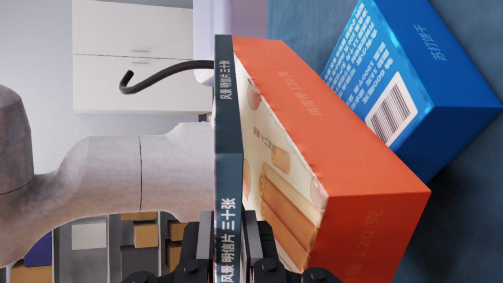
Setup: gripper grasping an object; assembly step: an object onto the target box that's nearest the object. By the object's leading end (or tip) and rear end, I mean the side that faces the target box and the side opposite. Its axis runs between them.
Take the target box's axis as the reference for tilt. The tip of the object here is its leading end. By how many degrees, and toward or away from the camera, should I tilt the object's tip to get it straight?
14 degrees, away from the camera.
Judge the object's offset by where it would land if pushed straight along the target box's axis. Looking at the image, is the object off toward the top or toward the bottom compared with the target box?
It's off toward the bottom of the image.
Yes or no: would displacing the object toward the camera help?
No
